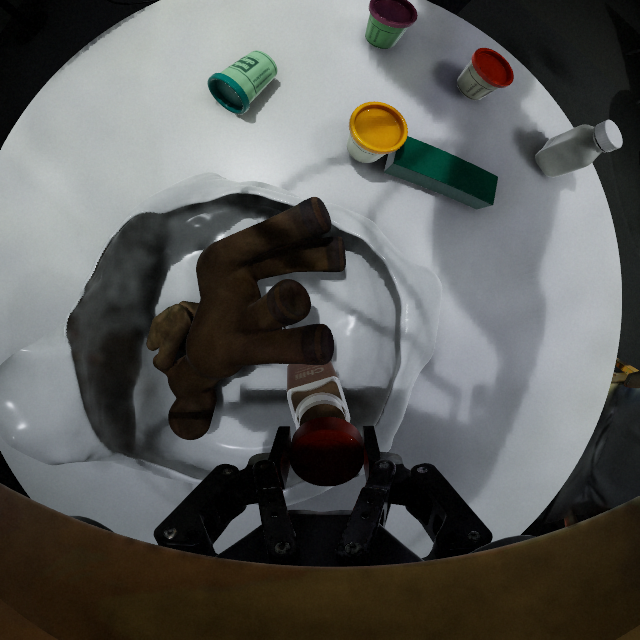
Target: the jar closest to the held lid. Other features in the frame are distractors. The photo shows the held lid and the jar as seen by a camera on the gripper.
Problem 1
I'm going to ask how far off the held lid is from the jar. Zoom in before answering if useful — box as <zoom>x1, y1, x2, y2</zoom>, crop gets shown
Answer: <zoom>260, 350, 390, 480</zoom>
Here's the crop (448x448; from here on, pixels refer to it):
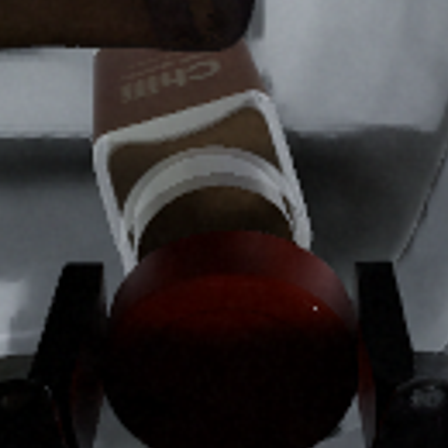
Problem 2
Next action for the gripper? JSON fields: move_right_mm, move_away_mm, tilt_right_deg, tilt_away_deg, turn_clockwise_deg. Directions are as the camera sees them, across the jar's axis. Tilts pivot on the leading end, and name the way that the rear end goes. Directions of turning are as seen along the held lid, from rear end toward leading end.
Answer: {"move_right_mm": 0.2, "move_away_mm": 0.2, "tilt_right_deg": 8, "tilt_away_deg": -3, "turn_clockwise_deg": 0}
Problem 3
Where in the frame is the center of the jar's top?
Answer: [217, 257]
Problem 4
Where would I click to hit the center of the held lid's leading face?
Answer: [231, 331]
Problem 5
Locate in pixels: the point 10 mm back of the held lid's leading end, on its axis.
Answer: [230, 364]
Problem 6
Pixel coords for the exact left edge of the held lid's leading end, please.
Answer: [111, 344]
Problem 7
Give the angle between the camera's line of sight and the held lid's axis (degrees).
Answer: 36°
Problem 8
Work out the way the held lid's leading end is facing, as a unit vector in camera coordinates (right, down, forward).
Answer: [0.05, -0.24, 0.97]
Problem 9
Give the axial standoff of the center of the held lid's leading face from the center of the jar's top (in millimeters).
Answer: 29.6 mm
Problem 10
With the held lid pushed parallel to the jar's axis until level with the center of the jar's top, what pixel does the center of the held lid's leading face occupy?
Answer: [216, 257]
